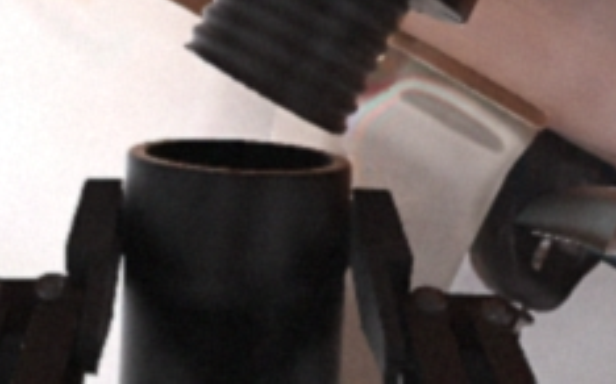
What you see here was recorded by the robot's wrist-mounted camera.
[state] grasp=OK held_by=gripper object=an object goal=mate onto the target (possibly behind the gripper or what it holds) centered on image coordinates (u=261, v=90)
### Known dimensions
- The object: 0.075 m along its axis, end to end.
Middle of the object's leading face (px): (239, 153)
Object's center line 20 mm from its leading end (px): (234, 263)
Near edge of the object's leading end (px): (231, 173)
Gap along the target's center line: 0.0126 m
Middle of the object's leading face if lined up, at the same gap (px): (230, 148)
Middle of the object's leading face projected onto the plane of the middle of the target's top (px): (270, 95)
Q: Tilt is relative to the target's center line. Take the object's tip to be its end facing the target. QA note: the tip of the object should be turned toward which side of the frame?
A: Right
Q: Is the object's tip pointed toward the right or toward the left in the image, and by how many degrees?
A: Toward the left, 26.5°
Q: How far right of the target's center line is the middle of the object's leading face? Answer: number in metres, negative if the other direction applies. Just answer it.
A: +0.0020
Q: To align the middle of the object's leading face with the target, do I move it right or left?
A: Left
